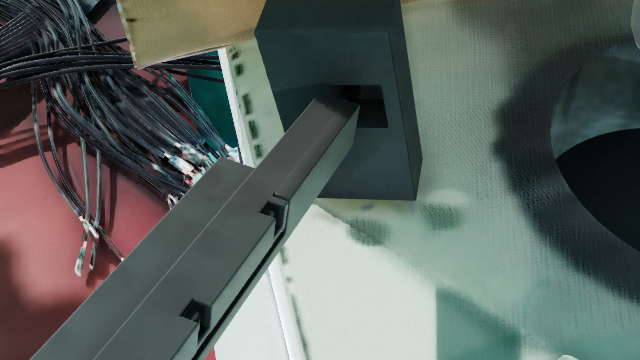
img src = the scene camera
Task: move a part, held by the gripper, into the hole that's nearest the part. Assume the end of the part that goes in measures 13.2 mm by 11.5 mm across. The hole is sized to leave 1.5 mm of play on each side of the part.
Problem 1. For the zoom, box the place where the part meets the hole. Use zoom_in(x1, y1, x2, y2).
zoom_in(180, 70, 460, 350)
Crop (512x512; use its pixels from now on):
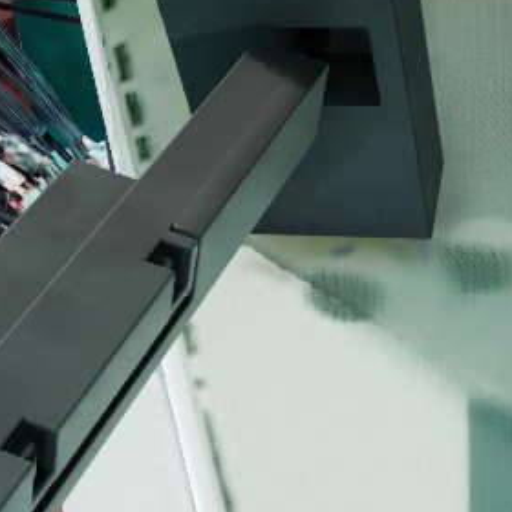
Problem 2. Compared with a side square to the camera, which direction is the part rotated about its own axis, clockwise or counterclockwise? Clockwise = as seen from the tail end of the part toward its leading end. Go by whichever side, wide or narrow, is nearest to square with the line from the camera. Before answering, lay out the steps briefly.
Across its leading end, its midline runs from (249, 78) to (323, 101)
Square to the camera, that would run from (254, 65) to (317, 113)
So it's rolled about 24° counterclockwise
Final answer: counterclockwise
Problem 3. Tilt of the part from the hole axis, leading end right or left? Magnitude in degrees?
right, 12°
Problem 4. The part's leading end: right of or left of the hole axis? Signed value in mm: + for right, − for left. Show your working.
Leading end at (286, 89), hole at (327, 67)
Gap along the axis ≈ 9.1 mm
Pushed straight in, it lands at (297, 47)
Its miss has a component of 34.2 px left
Scale that way ≈ 6.66 px/mm
Offset = 34.2 / 6.66 = 5.1 mm
Final answer: -5.1
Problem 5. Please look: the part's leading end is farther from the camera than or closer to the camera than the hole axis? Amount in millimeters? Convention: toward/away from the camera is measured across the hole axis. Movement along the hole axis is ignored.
closer, 2.6 mm
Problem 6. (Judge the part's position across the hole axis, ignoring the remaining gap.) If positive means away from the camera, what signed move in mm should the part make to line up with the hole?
+2.6 mm
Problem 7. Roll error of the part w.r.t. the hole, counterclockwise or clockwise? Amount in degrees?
clockwise, 15°
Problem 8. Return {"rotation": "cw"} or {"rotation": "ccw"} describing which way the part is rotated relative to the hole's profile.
{"rotation": "cw"}
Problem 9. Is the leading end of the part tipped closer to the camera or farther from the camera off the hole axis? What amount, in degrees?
farther, 15°
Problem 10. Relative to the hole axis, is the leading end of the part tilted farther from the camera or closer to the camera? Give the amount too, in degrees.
farther, 15°
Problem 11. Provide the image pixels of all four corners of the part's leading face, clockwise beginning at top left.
(255, 38), (330, 61), (315, 139), (243, 116)
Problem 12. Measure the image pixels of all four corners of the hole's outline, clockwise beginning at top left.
(271, 27), (367, 26), (381, 106), (289, 105)
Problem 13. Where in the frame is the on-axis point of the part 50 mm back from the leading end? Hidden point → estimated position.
(148, 270)
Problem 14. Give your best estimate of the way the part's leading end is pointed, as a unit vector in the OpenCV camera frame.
[0.35, -0.49, 0.80]
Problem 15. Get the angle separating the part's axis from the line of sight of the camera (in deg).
33°
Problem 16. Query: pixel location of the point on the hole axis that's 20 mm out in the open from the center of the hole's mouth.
(304, 164)
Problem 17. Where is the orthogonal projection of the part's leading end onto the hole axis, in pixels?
(317, 110)
